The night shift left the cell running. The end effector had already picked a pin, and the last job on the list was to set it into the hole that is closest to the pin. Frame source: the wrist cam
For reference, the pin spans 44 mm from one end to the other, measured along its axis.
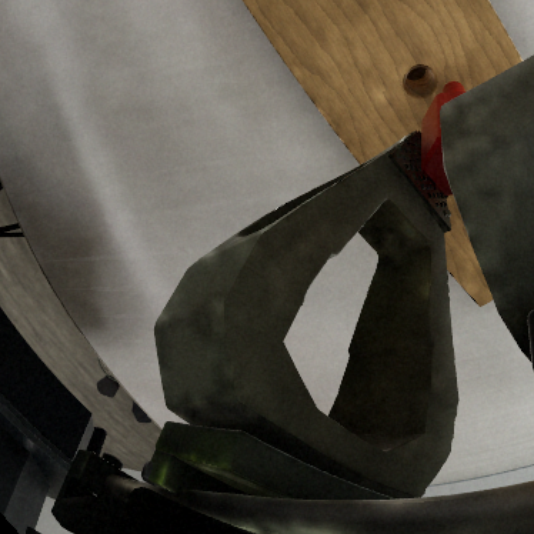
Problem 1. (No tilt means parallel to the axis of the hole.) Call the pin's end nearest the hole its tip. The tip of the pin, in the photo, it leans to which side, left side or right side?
right
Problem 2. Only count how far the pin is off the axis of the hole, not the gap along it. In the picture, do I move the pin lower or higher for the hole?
Move it higher in the picture.
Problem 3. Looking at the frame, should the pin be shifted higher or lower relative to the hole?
Higher
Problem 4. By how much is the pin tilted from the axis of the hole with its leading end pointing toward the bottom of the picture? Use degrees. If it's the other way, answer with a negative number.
-11
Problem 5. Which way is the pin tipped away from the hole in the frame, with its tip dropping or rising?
rising
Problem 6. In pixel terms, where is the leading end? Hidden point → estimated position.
(452, 85)
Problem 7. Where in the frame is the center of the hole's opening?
(420, 81)
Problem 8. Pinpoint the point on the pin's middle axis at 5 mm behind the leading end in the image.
(453, 92)
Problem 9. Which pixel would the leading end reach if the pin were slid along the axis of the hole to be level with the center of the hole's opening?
(451, 84)
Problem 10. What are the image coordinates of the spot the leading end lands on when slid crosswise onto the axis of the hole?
(420, 83)
